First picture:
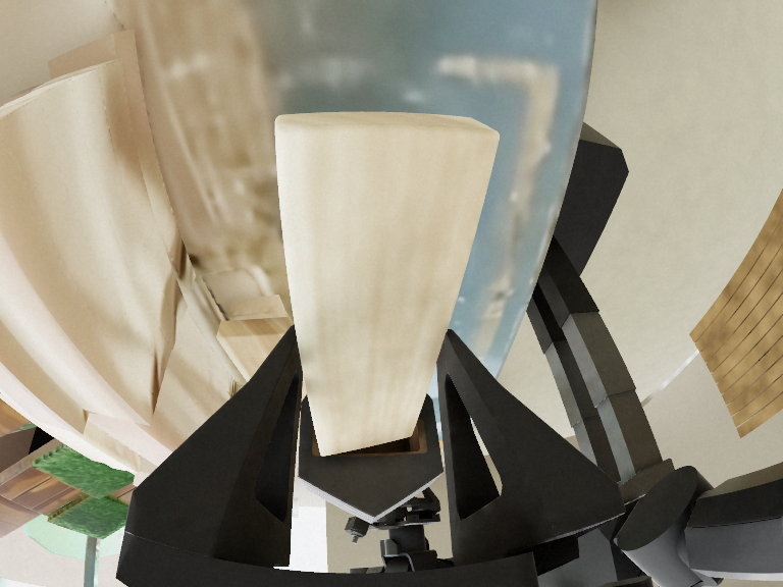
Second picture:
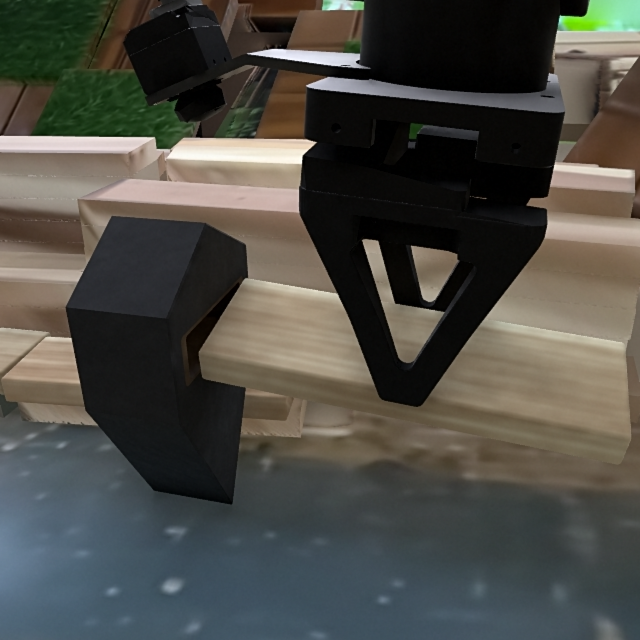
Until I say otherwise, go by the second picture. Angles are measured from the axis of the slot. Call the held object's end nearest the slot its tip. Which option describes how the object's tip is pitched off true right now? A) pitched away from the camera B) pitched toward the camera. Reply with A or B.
B

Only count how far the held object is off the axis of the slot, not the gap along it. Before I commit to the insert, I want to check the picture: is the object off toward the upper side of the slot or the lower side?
It's off toward the upper side in the picture.

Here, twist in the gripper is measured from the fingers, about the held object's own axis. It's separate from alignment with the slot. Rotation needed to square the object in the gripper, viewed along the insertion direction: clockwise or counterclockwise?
Clockwise

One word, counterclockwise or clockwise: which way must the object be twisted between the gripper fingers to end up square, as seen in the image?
clockwise

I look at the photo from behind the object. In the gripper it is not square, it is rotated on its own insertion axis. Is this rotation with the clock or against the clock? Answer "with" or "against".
against

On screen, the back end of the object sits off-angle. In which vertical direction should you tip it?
Up

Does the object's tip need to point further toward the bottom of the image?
Yes

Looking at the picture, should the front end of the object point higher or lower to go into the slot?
lower

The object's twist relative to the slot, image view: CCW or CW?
CCW

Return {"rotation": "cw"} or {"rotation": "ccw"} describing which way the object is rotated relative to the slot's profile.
{"rotation": "ccw"}

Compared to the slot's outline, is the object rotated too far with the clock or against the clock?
against

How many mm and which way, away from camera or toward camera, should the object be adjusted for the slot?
3 mm toward the camera.

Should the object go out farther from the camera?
No

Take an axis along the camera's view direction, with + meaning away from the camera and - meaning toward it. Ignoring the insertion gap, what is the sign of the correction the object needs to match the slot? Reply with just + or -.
-
